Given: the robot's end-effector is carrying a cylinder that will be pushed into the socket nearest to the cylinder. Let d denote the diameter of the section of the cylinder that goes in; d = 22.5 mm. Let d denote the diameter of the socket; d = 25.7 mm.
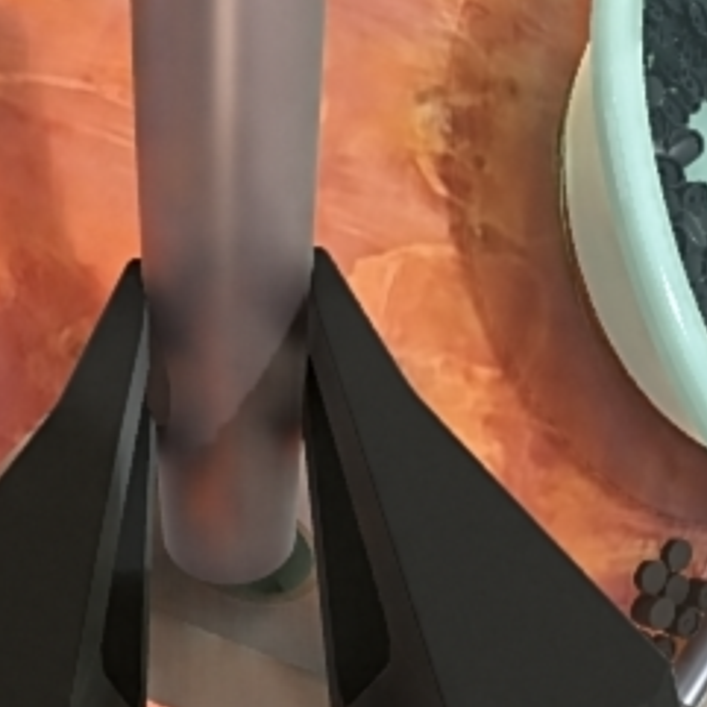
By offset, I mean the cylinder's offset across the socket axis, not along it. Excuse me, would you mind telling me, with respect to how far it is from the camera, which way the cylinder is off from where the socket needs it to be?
Too near the camera

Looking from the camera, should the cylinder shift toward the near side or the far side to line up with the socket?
Far side

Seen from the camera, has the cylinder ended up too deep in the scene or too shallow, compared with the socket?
Too shallow

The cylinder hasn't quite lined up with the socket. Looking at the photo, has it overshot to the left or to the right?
It has overshot to the left.

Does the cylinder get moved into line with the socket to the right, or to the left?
right

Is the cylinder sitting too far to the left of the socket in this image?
Yes

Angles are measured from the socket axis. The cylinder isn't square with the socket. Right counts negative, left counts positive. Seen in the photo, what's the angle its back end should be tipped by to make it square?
-15°

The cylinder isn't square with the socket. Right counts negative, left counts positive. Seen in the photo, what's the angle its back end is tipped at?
15°

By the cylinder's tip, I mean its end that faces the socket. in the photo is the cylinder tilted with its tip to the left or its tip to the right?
right

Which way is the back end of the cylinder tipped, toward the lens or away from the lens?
Toward the lens

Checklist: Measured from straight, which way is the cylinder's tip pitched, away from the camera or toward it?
The tip is pitched 13° away from the camera.
